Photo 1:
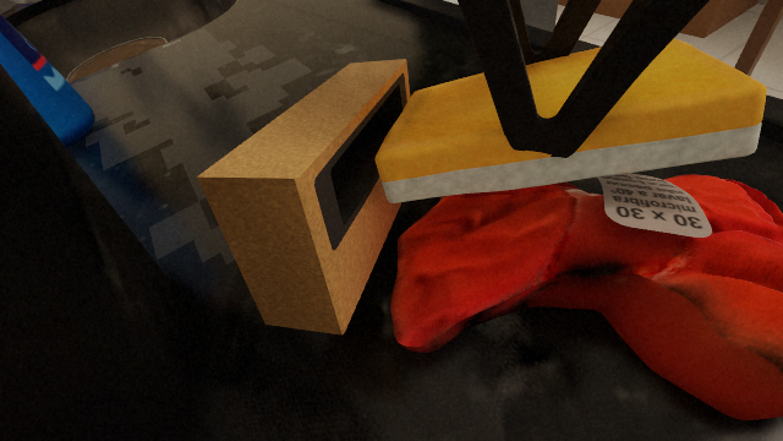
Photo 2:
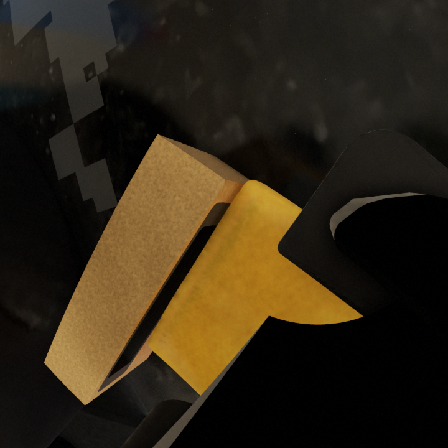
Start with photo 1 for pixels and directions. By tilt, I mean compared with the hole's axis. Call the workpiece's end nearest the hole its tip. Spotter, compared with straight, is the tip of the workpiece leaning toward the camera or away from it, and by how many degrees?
Away from the camera, 2°
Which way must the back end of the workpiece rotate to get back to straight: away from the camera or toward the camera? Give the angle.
Away from the camera, 2°
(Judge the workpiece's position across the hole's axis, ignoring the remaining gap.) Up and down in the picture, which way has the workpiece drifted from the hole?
Up
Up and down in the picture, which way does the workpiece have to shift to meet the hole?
Down
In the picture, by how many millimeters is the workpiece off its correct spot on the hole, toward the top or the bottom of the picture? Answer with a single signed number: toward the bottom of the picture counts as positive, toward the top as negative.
-1.3 mm
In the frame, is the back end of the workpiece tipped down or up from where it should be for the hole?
up
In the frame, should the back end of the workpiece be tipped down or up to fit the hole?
down
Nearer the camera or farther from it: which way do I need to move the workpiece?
Nearer the camera.
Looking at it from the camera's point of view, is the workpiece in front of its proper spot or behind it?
behind
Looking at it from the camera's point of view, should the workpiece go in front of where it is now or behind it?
front
